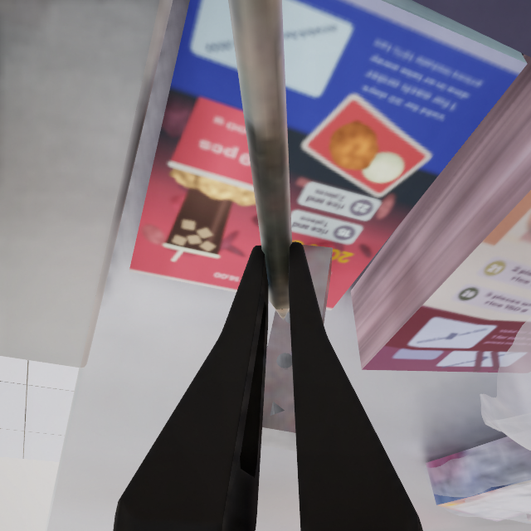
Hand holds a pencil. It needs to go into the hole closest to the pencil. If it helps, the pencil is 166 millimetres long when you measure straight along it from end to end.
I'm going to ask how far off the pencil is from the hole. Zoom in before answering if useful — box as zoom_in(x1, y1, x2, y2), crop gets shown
zoom_in(200, 250, 360, 410)
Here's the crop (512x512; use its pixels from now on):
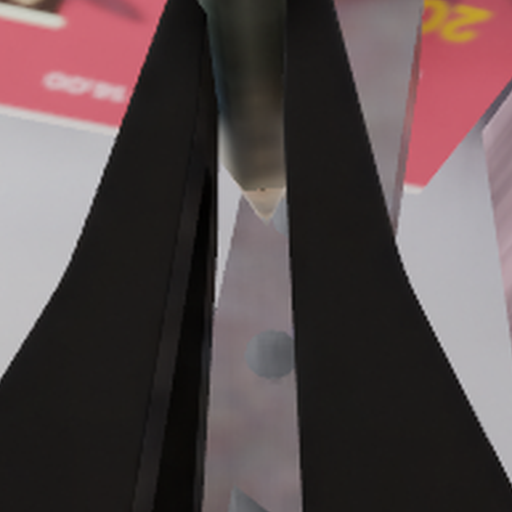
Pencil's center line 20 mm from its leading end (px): (259, 138)
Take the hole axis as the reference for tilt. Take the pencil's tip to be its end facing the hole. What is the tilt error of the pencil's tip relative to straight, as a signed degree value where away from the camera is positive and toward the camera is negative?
+6°
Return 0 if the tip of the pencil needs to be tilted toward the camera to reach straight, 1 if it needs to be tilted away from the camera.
0
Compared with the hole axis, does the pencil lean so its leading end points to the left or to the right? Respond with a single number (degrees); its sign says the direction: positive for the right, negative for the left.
0
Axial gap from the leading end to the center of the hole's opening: 19.2 mm
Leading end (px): (267, 226)
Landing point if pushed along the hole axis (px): (273, 312)
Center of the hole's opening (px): (272, 354)
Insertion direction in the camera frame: [0.07, 0.62, 0.78]
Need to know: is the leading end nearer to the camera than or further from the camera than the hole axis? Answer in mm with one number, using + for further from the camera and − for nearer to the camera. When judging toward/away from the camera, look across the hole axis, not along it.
5.5
